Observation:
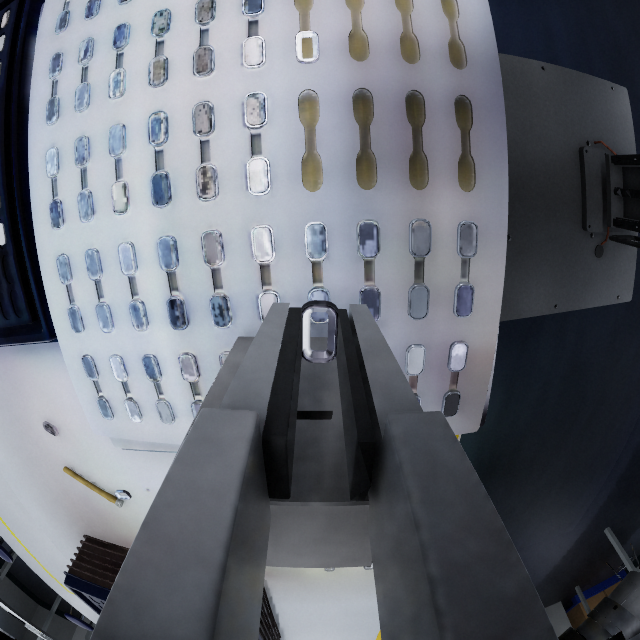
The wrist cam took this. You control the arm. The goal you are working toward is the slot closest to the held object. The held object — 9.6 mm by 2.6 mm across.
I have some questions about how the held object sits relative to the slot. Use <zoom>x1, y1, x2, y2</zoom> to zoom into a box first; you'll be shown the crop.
<zoom>240, 250, 430, 440</zoom>
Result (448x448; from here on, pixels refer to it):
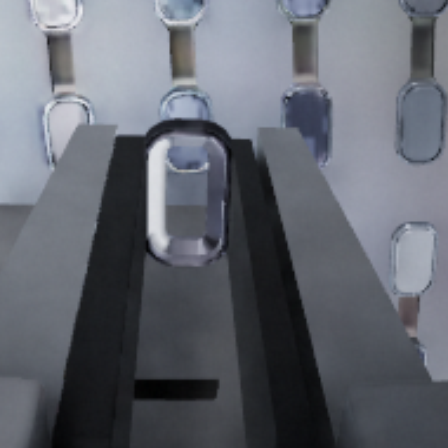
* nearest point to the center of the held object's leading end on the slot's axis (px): x=169, y=264
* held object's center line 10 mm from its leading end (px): x=186, y=177
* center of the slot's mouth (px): x=171, y=389

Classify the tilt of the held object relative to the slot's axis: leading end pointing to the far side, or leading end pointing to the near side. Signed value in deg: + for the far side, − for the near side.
+2
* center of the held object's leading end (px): x=184, y=264

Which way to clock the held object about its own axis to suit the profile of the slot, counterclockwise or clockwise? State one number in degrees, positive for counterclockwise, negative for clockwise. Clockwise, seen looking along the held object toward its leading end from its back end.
+1
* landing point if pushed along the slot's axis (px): x=184, y=389
